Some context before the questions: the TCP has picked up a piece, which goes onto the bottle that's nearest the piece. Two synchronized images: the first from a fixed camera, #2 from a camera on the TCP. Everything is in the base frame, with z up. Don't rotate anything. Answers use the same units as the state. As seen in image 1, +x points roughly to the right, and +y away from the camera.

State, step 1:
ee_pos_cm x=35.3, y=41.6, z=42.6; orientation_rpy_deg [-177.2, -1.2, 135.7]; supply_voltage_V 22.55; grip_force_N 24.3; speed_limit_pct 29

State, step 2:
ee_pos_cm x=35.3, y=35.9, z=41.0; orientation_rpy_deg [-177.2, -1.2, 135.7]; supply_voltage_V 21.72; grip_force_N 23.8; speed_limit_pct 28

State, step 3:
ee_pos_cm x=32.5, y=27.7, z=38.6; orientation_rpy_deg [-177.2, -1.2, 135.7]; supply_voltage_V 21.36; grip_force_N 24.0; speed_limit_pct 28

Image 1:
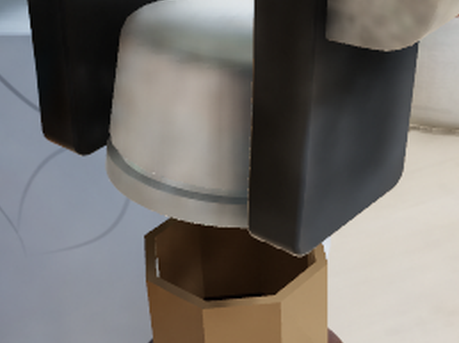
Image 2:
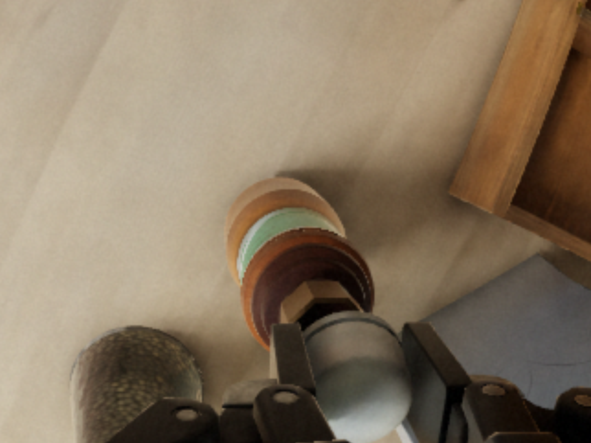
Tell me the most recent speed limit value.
28%
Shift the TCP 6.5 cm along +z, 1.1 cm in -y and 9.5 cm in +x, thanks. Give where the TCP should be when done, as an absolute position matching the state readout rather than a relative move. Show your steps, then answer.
Now at x=32.5, y=27.7, z=38.6
Move by x=9.5, y=-1.1, z=6.5
x: 32.5 + 9.5 = 42.0
y: 27.7 - 1.1 = 26.6
z: 38.6 + 6.5 = 45.1
Answer: x=42.0, y=26.6, z=45.1
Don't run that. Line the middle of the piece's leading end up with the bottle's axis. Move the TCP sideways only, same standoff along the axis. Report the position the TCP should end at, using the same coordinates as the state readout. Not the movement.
x=32.5, y=27.3, z=38.6
